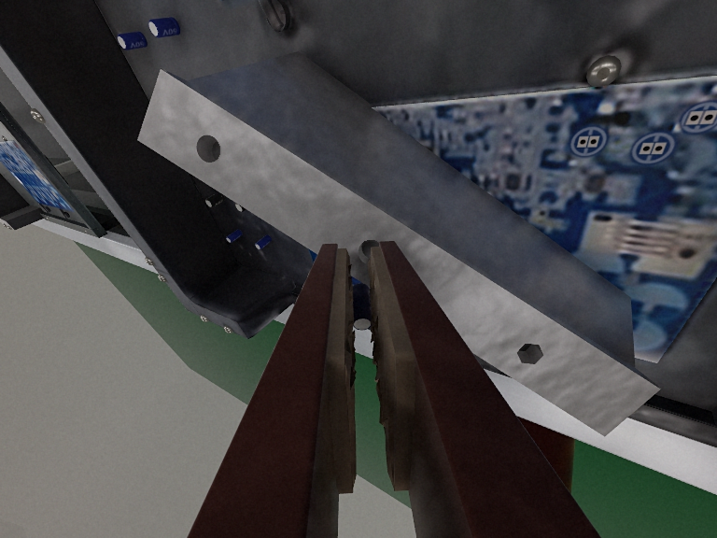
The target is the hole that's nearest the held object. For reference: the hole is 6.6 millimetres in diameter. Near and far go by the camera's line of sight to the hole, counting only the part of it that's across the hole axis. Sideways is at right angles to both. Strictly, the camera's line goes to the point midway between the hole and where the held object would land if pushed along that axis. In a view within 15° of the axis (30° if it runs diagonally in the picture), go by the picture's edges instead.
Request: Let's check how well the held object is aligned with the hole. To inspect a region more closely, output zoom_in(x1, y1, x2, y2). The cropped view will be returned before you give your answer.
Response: zoom_in(300, 210, 440, 350)
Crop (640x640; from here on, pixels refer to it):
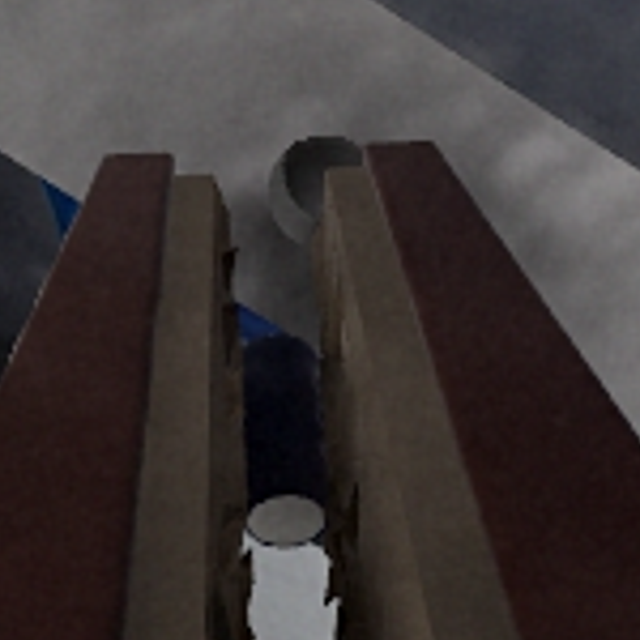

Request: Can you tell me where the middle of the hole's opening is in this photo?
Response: (325, 193)

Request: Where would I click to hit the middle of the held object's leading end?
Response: (276, 360)

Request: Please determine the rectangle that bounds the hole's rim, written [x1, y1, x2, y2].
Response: [268, 135, 384, 250]

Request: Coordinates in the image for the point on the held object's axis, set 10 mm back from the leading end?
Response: (285, 506)

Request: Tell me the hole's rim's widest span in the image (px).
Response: 118 px

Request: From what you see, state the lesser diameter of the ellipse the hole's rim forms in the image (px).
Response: 114 px

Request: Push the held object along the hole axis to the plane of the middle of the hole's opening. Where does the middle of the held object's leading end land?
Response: (290, 327)

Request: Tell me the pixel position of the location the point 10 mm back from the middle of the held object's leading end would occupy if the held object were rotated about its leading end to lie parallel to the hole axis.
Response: (247, 428)

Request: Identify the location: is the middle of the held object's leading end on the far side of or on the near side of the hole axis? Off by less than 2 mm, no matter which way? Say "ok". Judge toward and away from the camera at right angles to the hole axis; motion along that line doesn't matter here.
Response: far side

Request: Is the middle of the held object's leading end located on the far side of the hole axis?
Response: yes

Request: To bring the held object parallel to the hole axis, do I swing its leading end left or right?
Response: right

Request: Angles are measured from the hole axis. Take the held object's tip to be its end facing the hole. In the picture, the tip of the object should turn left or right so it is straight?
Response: right

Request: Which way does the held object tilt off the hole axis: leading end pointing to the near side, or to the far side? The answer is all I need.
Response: near side

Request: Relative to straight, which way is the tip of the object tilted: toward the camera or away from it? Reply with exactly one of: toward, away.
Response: toward
